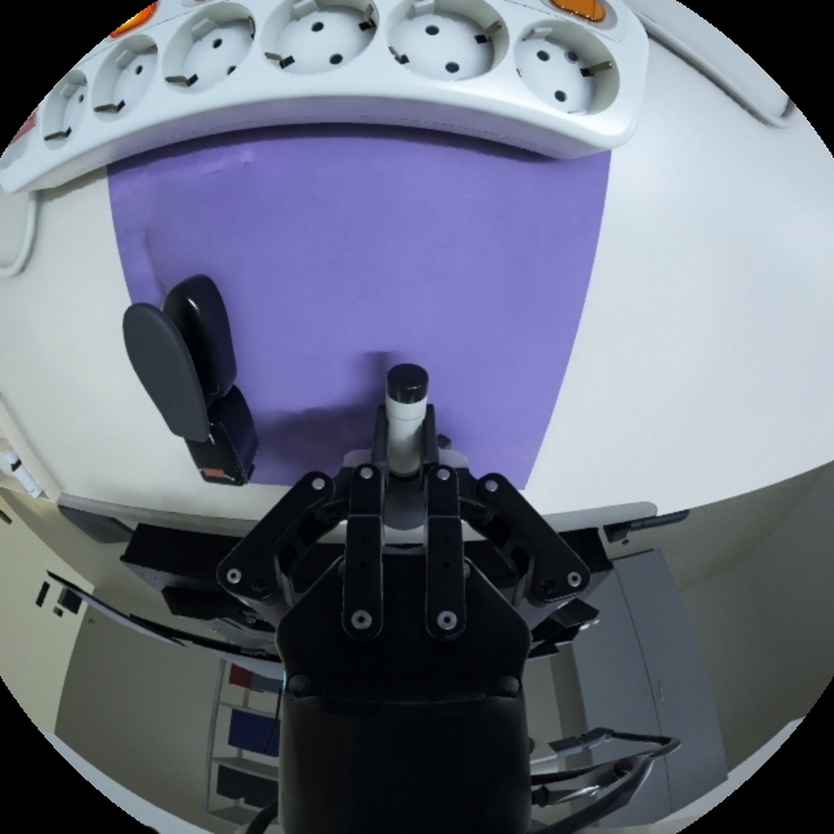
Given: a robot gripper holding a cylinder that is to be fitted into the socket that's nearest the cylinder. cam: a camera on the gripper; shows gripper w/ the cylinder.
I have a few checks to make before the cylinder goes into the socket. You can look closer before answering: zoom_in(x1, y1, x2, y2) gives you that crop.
zoom_in(320, 320, 500, 500)
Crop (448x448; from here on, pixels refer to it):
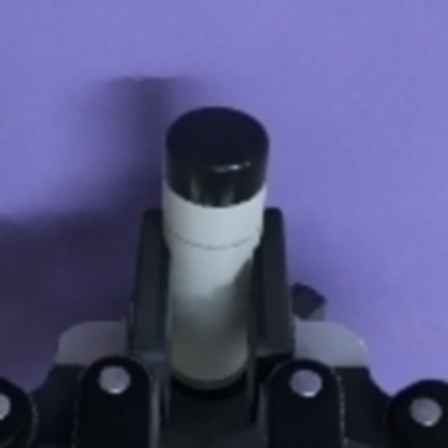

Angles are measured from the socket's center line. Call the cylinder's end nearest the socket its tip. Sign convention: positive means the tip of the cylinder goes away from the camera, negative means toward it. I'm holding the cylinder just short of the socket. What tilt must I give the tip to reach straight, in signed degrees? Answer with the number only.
-5

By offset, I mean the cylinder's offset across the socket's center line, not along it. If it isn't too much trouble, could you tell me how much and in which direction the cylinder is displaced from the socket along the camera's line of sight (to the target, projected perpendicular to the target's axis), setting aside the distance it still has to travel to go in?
2.2 mm toward the camera

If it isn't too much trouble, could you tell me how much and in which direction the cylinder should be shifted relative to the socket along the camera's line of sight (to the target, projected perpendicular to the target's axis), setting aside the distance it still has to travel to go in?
2.2 mm away from the camera

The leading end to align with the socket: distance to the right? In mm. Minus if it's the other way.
+0.8

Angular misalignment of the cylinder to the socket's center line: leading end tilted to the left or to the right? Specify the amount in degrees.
1° left

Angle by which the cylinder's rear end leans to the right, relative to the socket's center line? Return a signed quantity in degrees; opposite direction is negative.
+1

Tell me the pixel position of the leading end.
(206, 356)

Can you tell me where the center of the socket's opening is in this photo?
(209, 367)

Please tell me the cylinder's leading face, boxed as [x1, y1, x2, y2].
[164, 324, 248, 390]

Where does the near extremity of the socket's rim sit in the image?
(208, 401)

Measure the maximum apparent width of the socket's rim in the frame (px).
89

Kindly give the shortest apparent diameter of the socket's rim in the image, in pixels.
65

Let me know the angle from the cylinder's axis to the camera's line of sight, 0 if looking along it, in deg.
38

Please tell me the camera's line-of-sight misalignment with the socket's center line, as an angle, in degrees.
43

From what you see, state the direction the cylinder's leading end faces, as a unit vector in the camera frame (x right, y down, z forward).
[-0.06, 0.72, 0.69]

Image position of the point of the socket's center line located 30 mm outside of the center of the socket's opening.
(213, 266)

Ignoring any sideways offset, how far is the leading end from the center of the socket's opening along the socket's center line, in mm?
5.8 mm

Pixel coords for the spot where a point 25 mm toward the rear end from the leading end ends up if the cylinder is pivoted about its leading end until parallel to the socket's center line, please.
(209, 270)

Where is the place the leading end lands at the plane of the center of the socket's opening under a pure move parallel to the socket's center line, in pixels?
(206, 374)
